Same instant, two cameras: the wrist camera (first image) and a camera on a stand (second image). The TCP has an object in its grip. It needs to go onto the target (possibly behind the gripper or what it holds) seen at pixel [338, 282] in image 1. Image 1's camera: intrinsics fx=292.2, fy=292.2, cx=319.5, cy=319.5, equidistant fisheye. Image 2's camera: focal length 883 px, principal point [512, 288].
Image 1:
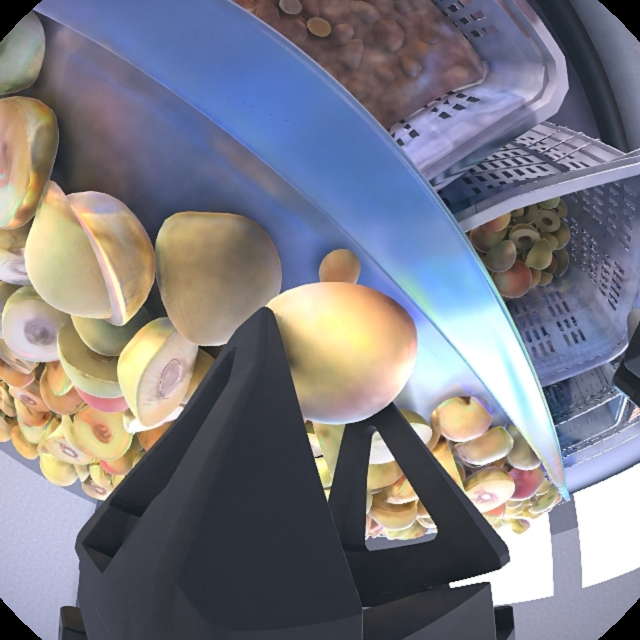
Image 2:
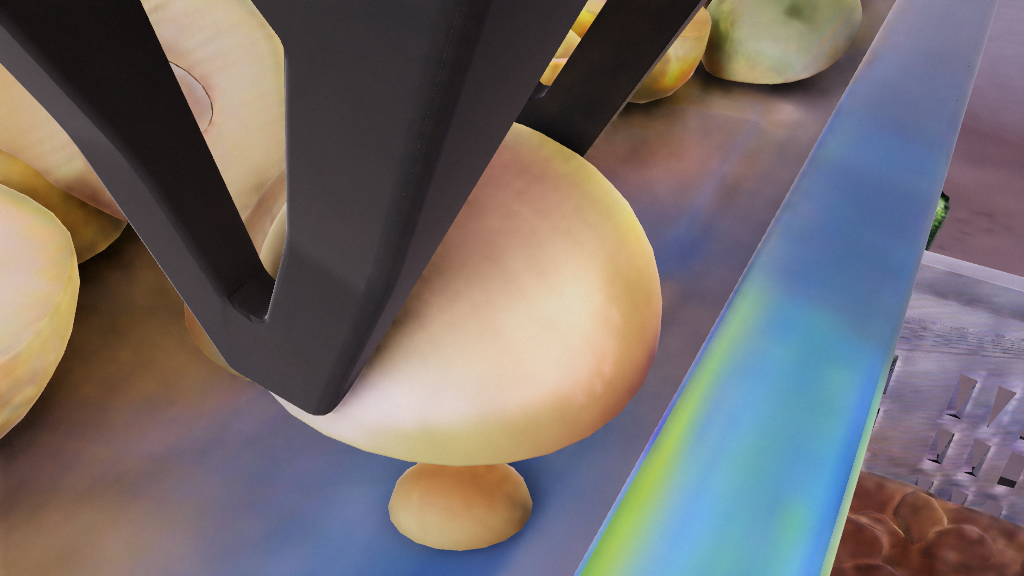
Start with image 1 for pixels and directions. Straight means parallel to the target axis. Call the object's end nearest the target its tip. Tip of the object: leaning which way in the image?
Left

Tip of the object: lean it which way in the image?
Right

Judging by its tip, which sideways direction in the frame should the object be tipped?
Right
